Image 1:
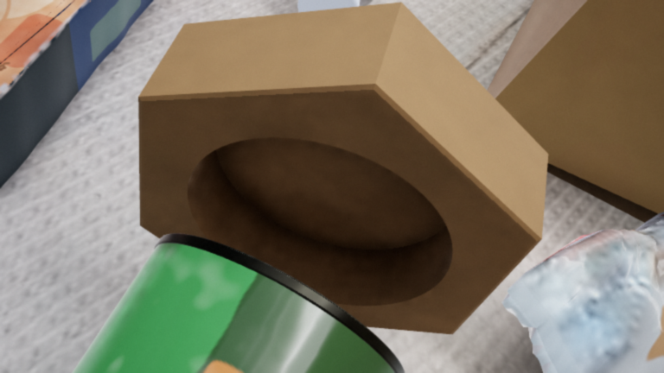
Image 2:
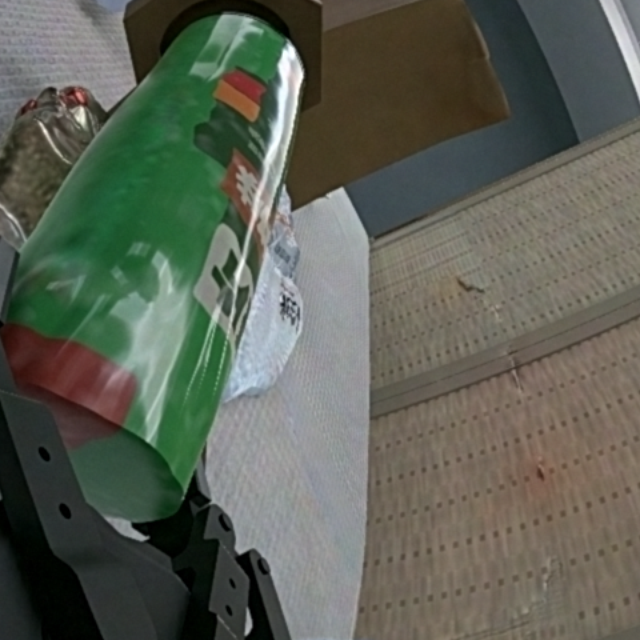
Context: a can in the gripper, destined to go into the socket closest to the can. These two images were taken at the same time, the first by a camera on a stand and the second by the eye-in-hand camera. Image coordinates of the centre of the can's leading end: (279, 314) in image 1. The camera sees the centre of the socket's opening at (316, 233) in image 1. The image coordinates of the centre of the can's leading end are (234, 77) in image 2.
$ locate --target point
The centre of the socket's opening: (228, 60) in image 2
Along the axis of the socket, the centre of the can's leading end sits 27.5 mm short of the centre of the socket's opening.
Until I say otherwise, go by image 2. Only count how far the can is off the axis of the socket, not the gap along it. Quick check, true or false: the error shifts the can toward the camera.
True
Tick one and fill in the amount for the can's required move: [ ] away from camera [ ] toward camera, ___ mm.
Away from camera, 3.2 mm
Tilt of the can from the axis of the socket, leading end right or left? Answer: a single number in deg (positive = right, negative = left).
16
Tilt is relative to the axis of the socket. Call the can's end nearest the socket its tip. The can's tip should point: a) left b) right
a
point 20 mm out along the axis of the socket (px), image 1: (295, 295)
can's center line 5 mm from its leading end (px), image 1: (268, 331)
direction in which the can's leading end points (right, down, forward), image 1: [0.46, -0.78, 0.42]
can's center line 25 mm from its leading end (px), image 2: (224, 99)
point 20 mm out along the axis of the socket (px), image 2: (232, 76)
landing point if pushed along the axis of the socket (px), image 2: (229, 54)
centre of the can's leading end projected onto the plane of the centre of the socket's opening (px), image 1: (309, 225)
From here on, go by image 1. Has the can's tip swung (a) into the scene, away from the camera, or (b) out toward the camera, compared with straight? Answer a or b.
b
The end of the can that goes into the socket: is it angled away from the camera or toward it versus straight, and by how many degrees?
Toward the camera, 12°
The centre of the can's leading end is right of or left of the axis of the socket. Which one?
left
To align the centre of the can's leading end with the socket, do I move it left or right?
right
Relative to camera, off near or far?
Near
